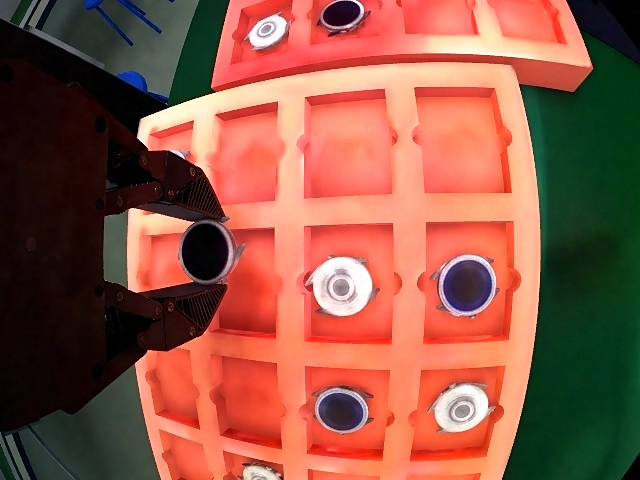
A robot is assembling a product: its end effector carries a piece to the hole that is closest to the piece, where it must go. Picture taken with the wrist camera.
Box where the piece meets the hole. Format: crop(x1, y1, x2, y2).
crop(140, 140, 410, 410)
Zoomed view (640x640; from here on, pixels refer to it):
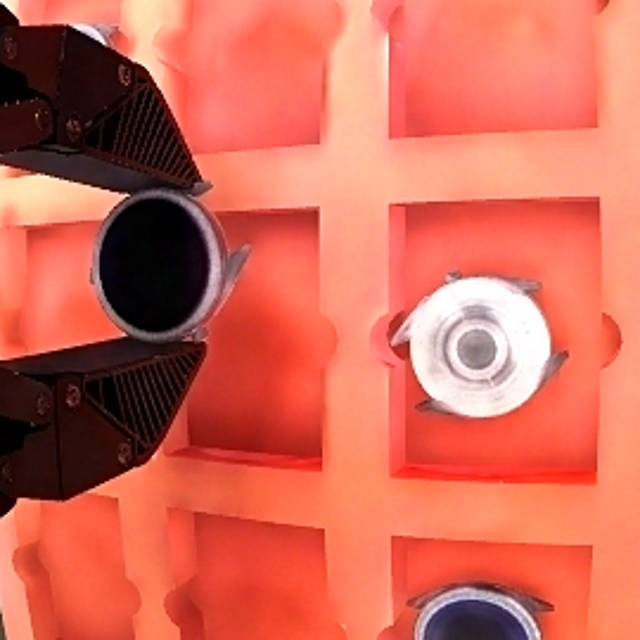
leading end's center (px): (169, 265)
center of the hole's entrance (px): (234, 340)
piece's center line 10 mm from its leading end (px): (151, 265)
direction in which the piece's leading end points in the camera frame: [0.16, 0.05, 0.99]
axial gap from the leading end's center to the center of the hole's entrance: 2.92 cm
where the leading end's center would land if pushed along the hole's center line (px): (223, 265)
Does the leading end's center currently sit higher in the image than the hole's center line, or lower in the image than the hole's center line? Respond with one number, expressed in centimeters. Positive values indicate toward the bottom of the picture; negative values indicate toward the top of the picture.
-2.37
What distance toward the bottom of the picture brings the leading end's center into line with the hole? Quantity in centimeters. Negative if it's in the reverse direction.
2.37
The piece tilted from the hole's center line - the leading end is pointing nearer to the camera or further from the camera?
further
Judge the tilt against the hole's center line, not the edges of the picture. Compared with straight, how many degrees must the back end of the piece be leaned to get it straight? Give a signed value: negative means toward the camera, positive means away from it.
+6°
